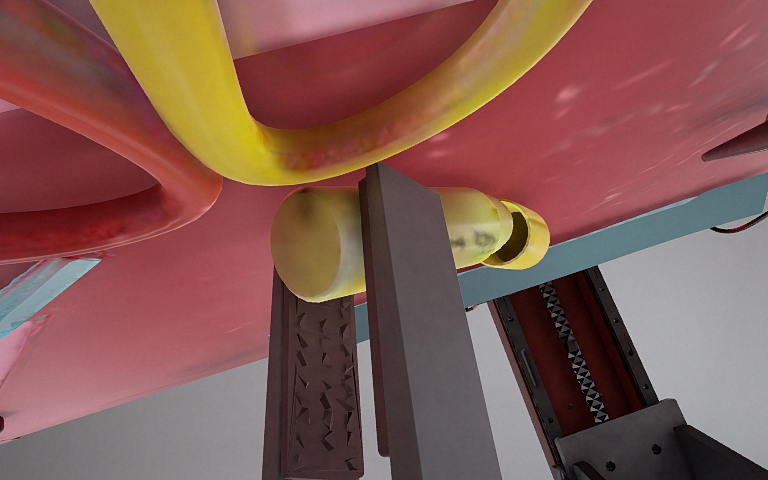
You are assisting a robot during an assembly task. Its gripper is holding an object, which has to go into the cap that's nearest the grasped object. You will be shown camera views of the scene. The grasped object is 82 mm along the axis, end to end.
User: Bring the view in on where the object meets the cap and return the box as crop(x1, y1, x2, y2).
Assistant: crop(400, 160, 550, 310)
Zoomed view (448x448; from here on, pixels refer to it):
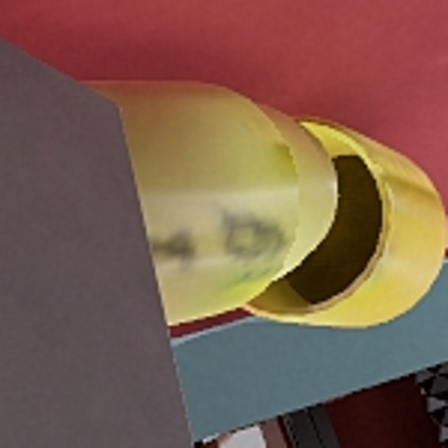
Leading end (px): (265, 190)
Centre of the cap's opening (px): (291, 217)
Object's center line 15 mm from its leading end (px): (198, 198)
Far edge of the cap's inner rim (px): (209, 193)
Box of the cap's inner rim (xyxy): [206, 127, 382, 308]
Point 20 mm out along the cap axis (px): (229, 200)
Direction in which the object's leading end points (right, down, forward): [0.63, -0.08, 0.78]
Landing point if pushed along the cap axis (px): (290, 198)

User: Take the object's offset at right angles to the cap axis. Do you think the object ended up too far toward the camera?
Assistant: No

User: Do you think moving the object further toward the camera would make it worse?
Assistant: No

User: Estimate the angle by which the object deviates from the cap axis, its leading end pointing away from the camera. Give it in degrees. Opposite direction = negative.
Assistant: -4.6
